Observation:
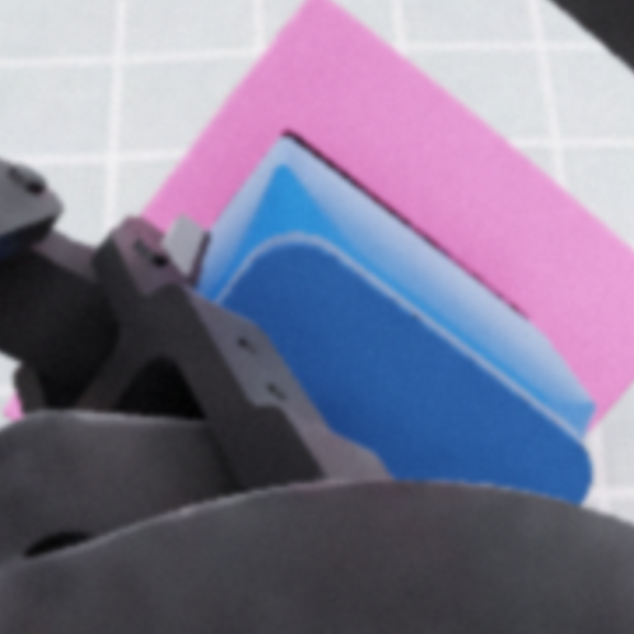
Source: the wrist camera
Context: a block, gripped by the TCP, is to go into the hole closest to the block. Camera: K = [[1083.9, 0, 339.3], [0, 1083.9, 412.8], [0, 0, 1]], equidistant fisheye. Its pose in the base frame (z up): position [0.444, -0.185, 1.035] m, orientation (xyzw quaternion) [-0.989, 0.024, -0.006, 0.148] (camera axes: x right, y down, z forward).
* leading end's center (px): (315,366)
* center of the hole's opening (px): (315,349)
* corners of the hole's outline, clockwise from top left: (286,127), (533,321), (341,545), (96,379)
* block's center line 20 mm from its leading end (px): (318,404)
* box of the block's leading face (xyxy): [86, 132, 547, 571]
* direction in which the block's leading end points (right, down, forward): [-0.04, -0.36, 0.93]
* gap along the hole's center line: 23.1 mm
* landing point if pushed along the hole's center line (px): (310,331)
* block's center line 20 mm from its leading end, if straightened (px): (321,404)
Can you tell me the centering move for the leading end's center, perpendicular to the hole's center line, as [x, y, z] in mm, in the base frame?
[0.9, -3.1, -2.4]
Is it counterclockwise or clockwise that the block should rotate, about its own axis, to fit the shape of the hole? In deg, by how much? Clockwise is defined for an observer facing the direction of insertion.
clockwise, 1°
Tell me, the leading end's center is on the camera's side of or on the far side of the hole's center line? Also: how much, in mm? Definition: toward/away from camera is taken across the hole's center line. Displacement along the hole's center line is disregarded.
camera's side, 4.0 mm
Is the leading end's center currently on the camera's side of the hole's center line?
yes
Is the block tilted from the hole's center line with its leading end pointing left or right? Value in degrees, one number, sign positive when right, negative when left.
1
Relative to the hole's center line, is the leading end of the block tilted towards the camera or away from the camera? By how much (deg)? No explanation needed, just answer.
0°
